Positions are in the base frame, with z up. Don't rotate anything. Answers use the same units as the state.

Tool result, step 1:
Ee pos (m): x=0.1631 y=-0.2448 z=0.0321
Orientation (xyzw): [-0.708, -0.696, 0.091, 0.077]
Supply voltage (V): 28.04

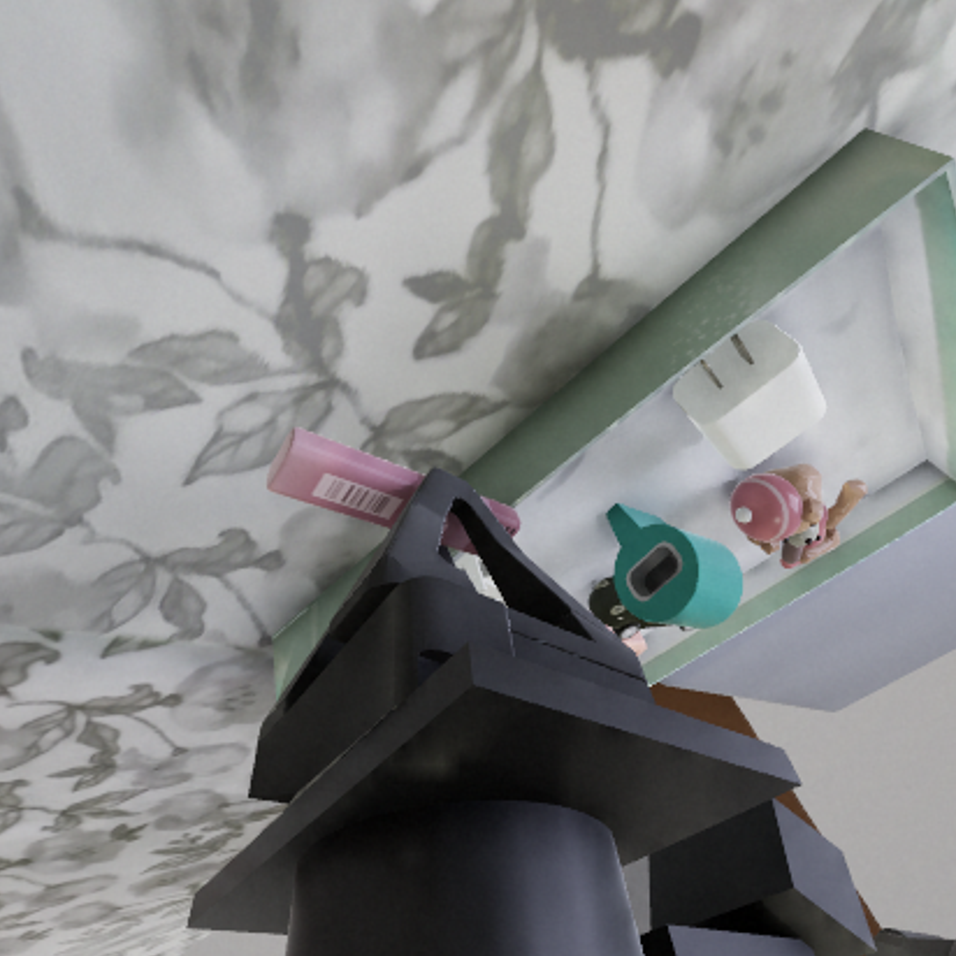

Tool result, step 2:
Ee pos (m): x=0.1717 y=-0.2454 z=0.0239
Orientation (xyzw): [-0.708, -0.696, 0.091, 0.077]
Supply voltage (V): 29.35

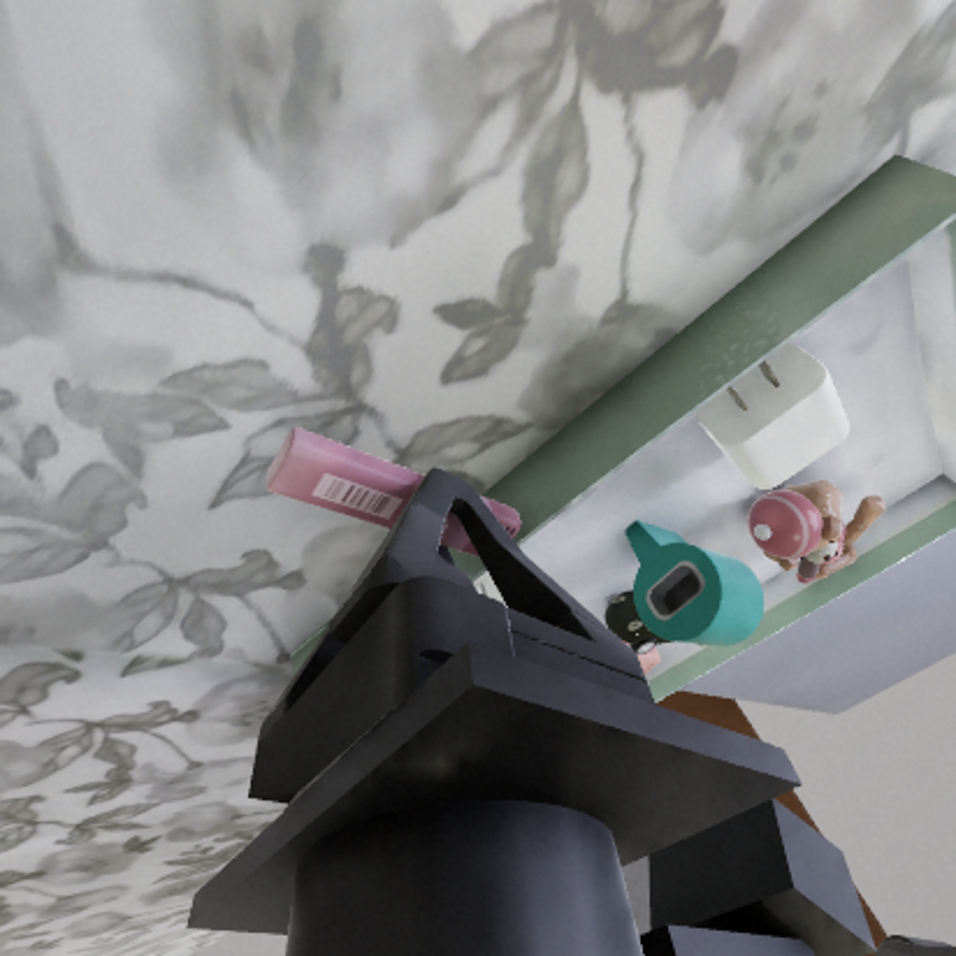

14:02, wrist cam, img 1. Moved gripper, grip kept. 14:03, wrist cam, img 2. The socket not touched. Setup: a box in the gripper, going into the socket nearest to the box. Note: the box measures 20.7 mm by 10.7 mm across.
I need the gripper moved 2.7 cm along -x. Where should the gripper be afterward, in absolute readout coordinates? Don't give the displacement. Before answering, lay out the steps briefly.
Now at x=0.1717 y=-0.2454 z=0.0239
Move by x=-0.0270 y=0.0000 z=0.0000
x: 0.1717 - 0.0270 = 0.1447
y: -0.2454 + 0.0000 = -0.2454
z: 0.0239 + 0.0000 = 0.0239
Final answer: x=0.1447 y=-0.2454 z=0.0239

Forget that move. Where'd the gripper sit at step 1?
x=0.1631 y=-0.2448 z=0.0321

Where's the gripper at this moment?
x=0.1717 y=-0.2454 z=0.0239
